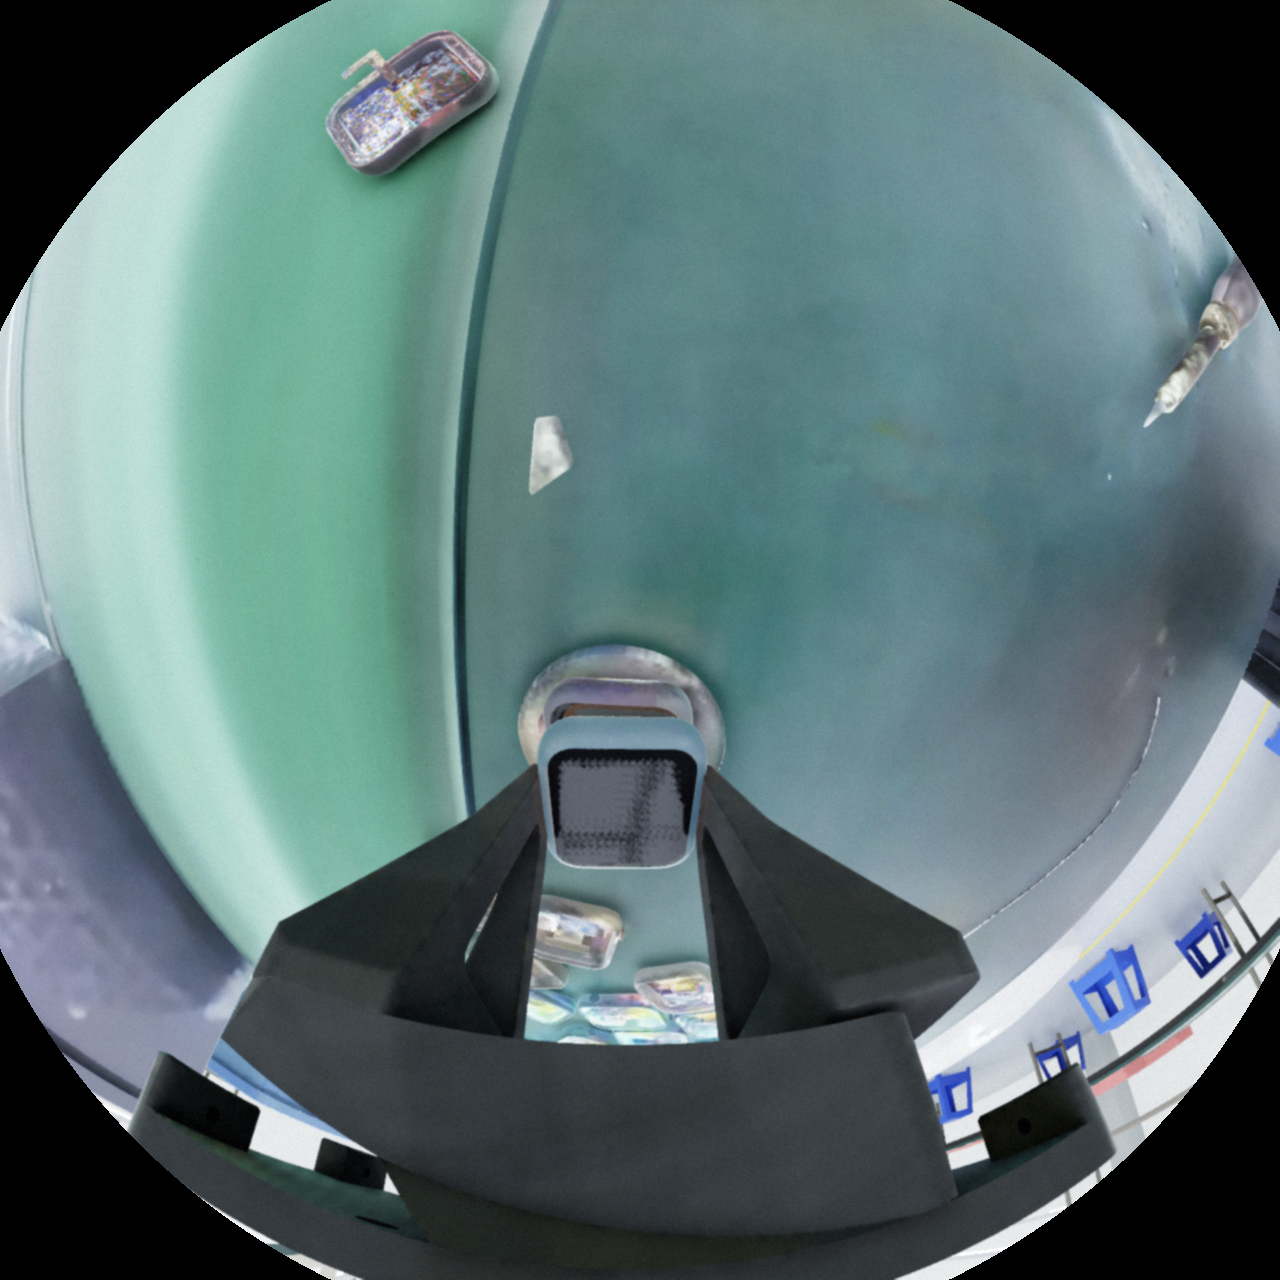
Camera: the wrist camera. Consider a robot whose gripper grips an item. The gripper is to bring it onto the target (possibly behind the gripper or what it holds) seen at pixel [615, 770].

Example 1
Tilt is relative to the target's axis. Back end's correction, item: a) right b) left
b

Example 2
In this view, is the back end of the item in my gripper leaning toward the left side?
No

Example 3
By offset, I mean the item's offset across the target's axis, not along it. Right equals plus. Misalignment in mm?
2.2 mm

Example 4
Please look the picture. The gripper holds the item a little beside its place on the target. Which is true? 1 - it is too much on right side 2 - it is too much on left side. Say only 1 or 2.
1

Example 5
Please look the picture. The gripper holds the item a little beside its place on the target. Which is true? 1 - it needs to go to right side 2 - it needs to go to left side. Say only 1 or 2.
2

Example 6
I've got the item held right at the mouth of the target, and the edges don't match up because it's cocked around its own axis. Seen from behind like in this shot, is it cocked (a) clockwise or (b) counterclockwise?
a
